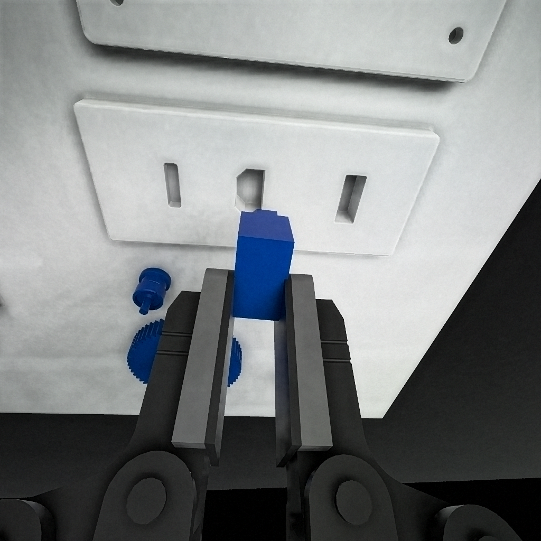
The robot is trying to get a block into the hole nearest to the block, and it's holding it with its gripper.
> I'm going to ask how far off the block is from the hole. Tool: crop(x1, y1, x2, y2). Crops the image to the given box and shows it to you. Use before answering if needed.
crop(140, 100, 400, 360)
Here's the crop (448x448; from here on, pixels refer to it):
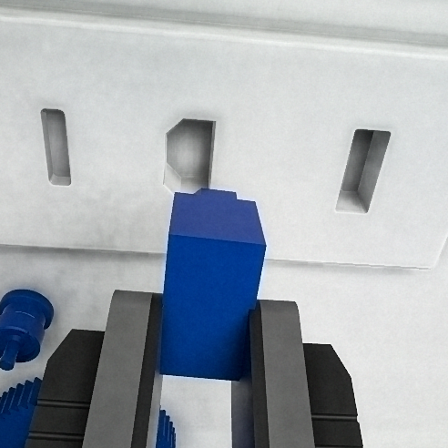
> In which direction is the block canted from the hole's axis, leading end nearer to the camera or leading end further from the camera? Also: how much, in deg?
further, 11 degrees
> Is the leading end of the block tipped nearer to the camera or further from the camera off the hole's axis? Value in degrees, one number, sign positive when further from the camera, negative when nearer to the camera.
11
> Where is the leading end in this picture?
(206, 235)
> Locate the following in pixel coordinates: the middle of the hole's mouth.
(188, 162)
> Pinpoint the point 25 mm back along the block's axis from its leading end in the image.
(207, 308)
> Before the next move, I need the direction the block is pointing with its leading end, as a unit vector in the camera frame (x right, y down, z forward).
[-0.03, -0.48, 0.88]
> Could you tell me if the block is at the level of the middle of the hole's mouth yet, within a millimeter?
no
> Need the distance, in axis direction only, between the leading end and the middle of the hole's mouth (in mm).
27.5 mm
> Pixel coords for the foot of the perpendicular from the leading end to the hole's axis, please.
(185, 235)
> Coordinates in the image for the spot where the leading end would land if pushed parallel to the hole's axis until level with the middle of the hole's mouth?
(206, 163)
